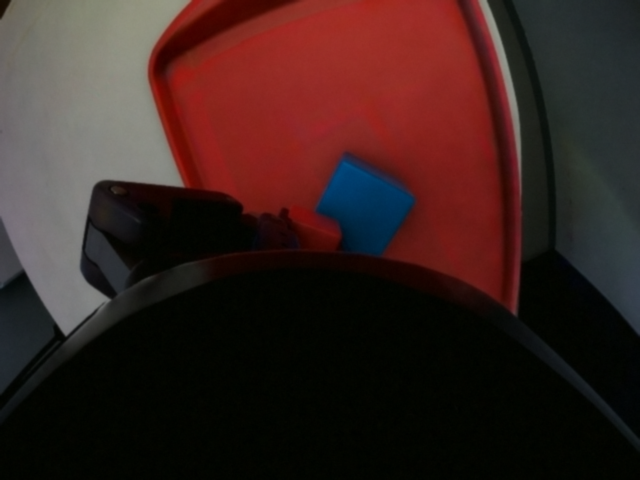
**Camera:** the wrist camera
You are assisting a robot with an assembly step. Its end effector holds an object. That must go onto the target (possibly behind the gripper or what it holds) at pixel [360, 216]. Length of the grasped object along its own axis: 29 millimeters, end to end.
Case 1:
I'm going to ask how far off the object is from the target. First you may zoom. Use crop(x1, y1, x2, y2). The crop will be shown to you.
crop(190, 50, 530, 390)
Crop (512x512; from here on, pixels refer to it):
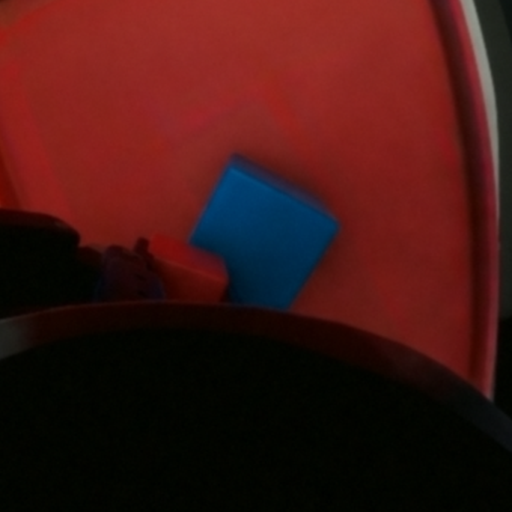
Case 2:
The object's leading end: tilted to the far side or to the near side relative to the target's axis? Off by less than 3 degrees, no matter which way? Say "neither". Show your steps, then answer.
If it were straight, the object would be seen about 25° from end-on
It's seen about 18° from end-on
Its tail end leans 25 - 18 = 7° to the near side, so its leading end points to the far side
Final answer: Far side
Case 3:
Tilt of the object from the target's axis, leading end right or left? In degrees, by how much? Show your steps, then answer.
Leading end at (176, 277)
20 mm back along its center line: (175, 294)
If it were straight, that would be at (168, 299)
The difference has a component of 6.1 px right
At about 2.81 px/mm, that's 6.1 / 2.81 = 2.2 mm
Its tail end leans asin(2.2 / 20) = 6° that way, so its leading end points left
Final answer: Left, 6 degrees
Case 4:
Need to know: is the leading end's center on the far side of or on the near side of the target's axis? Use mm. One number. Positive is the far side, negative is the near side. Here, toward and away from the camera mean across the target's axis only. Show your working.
Leading end at (176, 277), target at (256, 250)
Gap along the axis ≈ 4.7 mm
Pushed straight on, it lands at (178, 272)
Its miss has a component of 36.7 px to the far side
Scale that way ≈ 2.32 px/mm
Offset = 36.7 / 2.32 = 15.8 mm
Final answer: 15.8
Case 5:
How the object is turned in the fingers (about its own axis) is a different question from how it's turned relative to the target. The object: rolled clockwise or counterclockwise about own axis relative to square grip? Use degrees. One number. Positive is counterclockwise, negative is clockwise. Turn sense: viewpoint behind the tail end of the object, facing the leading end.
8
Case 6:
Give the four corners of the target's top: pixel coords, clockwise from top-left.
(229, 165), (342, 226), (278, 324), (174, 273)
